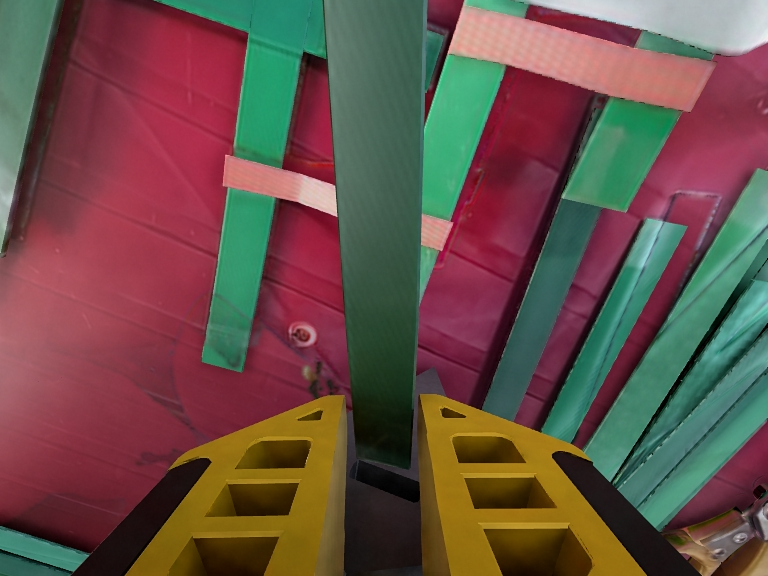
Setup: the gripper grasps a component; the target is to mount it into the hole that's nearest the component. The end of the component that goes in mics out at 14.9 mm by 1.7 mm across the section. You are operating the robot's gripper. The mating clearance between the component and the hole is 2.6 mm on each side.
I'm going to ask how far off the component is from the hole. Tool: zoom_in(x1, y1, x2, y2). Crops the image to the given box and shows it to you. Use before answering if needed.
zoom_in(230, 246, 560, 576)
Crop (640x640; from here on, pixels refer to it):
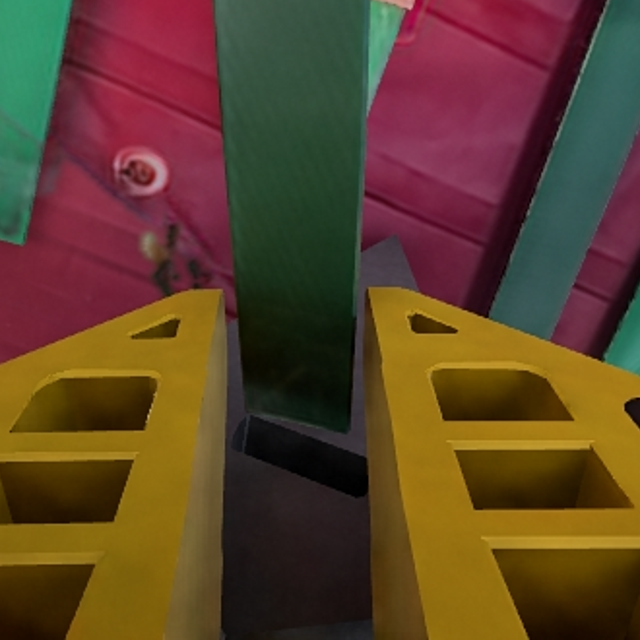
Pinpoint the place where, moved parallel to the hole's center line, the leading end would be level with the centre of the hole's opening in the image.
[284, 486]
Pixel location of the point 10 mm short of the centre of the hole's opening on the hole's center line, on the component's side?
[313, 400]
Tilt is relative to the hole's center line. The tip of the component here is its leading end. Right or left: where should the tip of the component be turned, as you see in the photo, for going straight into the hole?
left
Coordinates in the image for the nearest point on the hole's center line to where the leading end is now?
[315, 390]
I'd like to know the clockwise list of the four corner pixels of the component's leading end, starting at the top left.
[248, 401], [351, 431], [348, 441], [243, 411]
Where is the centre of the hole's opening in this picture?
[302, 454]
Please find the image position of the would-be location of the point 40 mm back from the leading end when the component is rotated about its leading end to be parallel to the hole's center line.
[348, 143]
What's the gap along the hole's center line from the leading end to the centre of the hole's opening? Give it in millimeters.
11.7 mm
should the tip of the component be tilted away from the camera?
no
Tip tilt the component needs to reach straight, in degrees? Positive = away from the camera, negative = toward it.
-8°
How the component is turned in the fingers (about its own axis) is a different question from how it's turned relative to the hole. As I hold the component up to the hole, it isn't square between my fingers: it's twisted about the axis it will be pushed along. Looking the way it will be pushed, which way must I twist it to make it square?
Counterclockwise
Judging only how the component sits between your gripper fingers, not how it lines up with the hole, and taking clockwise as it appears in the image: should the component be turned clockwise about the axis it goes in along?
No
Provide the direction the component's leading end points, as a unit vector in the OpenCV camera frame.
[0.04, 0.87, 0.50]
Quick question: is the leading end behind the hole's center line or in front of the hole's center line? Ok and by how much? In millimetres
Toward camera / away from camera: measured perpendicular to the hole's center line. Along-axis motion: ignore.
in front, 5.8 mm
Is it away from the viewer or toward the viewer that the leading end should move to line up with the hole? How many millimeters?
away, 5.8 mm
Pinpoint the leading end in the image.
[296, 421]
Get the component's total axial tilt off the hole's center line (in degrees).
12°
